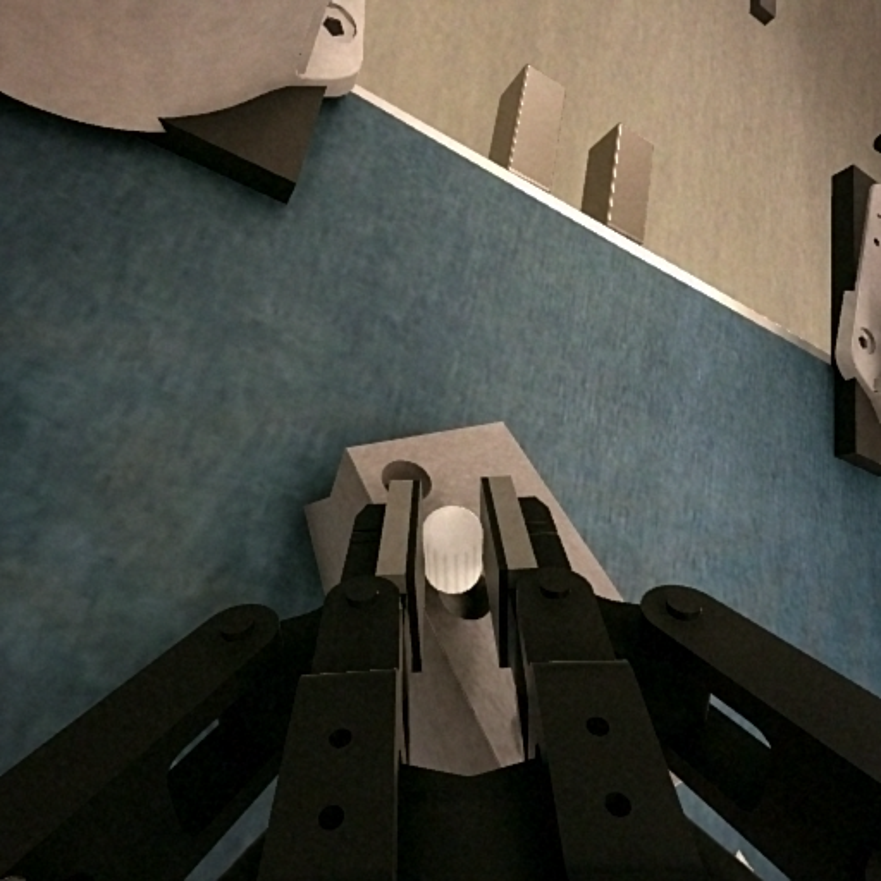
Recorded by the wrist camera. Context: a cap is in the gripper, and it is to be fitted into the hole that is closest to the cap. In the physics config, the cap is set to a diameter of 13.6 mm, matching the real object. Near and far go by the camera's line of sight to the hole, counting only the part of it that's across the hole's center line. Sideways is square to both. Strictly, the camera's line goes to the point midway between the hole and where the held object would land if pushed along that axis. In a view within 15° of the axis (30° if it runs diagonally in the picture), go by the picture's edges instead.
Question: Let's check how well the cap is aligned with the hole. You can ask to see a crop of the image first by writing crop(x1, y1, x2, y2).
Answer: crop(330, 500, 510, 680)
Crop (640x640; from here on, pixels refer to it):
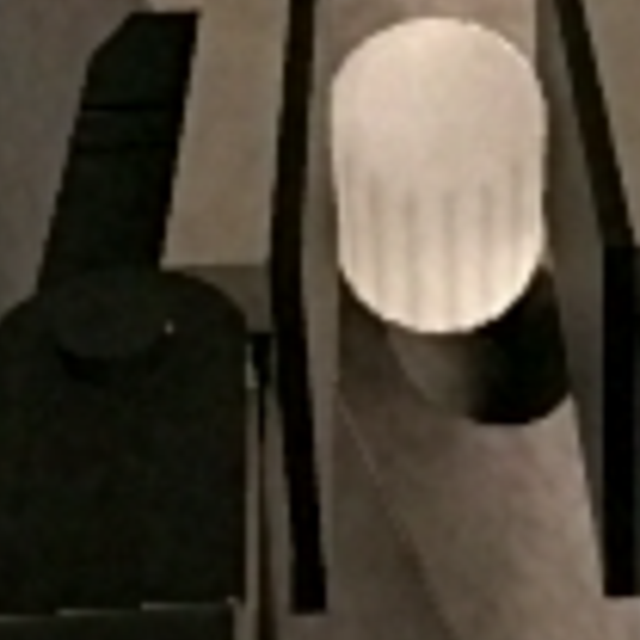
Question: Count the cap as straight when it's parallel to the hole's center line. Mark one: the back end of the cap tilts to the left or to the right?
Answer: left
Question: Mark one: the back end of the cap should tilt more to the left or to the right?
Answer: right
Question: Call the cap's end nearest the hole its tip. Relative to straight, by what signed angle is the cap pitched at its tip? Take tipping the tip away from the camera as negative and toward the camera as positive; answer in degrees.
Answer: -11°
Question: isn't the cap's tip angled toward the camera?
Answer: no
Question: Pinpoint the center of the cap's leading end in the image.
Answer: (438, 250)
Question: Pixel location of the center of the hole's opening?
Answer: (486, 327)
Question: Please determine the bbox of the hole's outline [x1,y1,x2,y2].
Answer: [386, 235, 583, 426]
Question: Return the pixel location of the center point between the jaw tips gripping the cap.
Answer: (438, 107)
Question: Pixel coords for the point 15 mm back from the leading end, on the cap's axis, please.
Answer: (435, 126)
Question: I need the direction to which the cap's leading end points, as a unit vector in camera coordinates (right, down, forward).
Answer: [0.03, 0.67, 0.74]
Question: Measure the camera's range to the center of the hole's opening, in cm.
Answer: 15.7 cm
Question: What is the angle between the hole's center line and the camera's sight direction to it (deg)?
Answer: 35°
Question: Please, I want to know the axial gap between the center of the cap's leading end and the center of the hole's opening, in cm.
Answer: 0.43 cm
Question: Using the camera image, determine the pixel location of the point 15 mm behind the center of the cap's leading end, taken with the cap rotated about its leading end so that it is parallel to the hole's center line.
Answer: (514, 130)
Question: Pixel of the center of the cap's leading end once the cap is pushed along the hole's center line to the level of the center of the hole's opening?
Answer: (418, 281)
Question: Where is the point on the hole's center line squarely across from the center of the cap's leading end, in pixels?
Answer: (507, 297)
